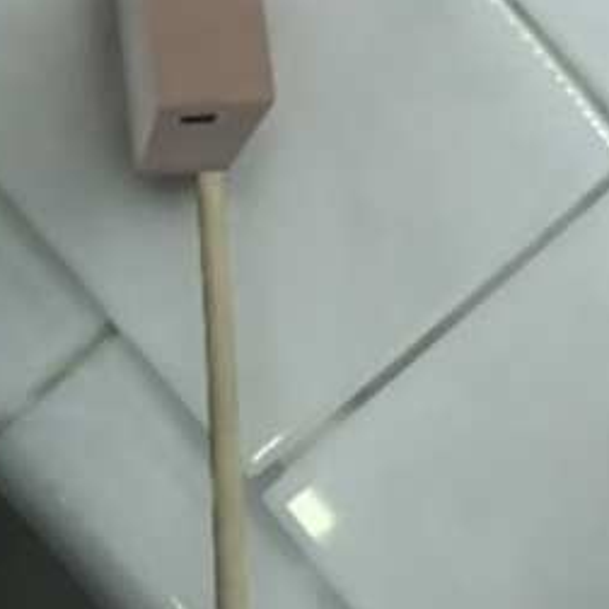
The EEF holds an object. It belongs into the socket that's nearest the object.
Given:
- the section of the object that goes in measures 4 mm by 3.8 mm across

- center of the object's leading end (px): [209, 177]
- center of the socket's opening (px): [198, 119]
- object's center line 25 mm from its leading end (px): [219, 333]
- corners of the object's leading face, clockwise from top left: [197, 172], [222, 171], [221, 182], [196, 183]
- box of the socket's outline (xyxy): [177, 113, 220, 124]
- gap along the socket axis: 9.2 mm
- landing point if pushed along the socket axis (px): [203, 119]
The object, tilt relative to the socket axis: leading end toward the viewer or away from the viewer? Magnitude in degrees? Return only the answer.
15 deg away
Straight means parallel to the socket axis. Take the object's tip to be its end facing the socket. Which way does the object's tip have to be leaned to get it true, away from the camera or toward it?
Toward
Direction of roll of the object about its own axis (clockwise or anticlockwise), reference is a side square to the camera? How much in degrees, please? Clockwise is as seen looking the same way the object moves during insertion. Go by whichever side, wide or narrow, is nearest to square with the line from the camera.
Hard to tell from this view: somewhere between 14 deg clockwise and 28 deg anticlockwise. I'd look again from closer, or from another side.
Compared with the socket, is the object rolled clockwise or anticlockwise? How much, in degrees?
Hard to tell from this view: probably between 9 deg clockwise and 33 deg anticlockwise. I'd look again from closer, or from another side.
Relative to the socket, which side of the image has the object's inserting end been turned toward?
Right
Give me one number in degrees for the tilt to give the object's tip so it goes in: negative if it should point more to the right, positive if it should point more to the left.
+2°
